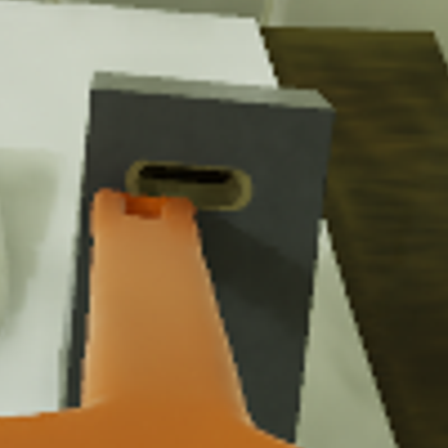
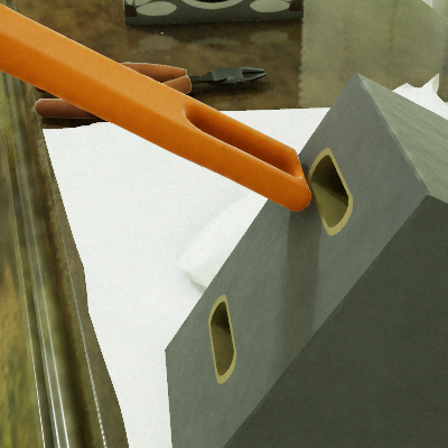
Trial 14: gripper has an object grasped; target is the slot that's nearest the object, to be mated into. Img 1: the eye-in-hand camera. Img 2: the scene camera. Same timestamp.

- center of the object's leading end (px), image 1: (143, 207)
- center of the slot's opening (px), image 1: (189, 186)
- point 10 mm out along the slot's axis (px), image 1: (190, 194)
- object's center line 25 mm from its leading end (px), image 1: (145, 228)
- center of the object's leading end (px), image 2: (301, 183)
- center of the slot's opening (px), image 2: (328, 190)
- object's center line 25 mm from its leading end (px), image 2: (207, 139)
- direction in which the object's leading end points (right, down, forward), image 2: [0.87, 0.36, 0.33]
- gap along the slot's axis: 1.6 mm
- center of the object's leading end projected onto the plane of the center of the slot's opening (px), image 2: (307, 186)
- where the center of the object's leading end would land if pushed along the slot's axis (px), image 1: (143, 205)
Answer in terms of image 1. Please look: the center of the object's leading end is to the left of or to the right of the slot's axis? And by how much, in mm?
left, 10.0 mm
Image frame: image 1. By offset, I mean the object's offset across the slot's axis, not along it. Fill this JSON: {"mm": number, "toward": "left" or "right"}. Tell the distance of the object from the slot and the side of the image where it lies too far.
{"mm": 10.0, "toward": "left"}
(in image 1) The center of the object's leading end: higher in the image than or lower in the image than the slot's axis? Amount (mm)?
lower, 4.3 mm
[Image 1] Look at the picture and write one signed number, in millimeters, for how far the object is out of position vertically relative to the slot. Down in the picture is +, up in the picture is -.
+4.3 mm
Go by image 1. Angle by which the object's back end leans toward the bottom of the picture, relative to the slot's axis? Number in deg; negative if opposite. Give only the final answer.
-1
